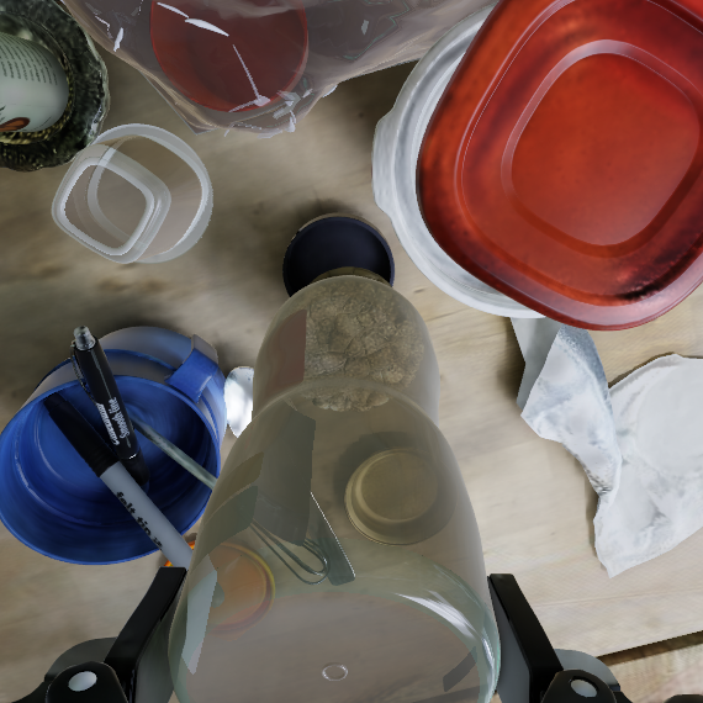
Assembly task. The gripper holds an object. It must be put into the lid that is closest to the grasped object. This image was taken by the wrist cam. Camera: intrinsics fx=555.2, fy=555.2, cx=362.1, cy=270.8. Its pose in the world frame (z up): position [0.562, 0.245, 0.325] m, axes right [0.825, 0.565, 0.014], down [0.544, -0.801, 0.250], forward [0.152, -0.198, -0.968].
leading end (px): (349, 314)
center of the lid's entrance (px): (338, 272)
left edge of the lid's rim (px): (286, 269)
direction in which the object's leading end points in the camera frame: [0.00, -0.39, 0.92]
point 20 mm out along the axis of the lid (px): (337, 281)
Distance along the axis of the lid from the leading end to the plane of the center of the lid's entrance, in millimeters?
Can't tell exactly from nearly end-on: about 0 to 24 mm. A side view would help.
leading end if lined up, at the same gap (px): (337, 280)
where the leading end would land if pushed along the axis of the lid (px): (350, 304)
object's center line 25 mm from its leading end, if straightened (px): (349, 330)
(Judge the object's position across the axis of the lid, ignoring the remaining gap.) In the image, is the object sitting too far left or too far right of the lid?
Right
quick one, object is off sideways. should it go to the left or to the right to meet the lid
to the left
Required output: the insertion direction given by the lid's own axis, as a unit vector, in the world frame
[0.00, 0.00, -1.00]
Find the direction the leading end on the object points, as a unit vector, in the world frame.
[-0.08, 0.13, -0.99]
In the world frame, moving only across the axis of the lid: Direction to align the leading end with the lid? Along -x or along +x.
-x
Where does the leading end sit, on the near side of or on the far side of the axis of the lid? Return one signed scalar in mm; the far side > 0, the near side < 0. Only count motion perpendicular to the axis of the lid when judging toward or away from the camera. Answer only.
+18.8
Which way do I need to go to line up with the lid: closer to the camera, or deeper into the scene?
Closer to the camera.
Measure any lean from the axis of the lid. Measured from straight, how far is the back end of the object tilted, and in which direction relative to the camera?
9°, away from the camera
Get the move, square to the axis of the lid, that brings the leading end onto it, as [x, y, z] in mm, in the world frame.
[-16.2, 12.3, 0.0]
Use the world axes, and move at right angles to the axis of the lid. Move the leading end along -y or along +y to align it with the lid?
+y
